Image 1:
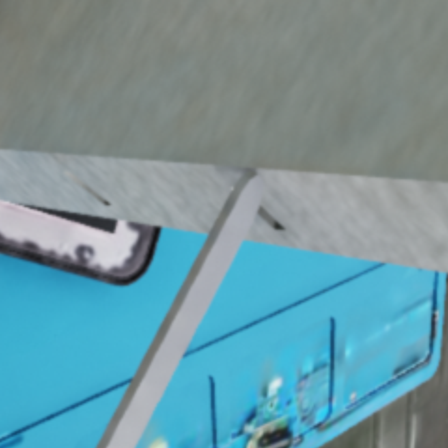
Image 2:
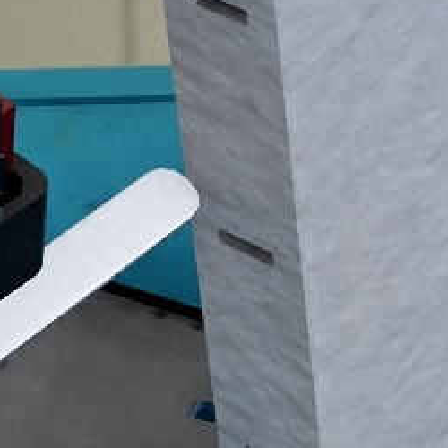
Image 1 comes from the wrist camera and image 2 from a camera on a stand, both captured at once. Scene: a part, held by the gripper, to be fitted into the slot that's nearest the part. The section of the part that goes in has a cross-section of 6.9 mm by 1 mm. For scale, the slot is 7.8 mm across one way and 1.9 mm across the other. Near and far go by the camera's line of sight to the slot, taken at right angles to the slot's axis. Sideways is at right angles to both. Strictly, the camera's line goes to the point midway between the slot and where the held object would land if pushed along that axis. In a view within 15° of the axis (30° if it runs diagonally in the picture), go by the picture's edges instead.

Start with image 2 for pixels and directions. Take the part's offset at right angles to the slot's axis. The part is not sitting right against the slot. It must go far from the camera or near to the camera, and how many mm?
Near to the camera, by 0.9 mm.
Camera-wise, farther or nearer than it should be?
Farther
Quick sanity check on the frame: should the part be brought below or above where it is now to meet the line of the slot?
Below
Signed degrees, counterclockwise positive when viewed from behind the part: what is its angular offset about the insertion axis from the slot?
-31
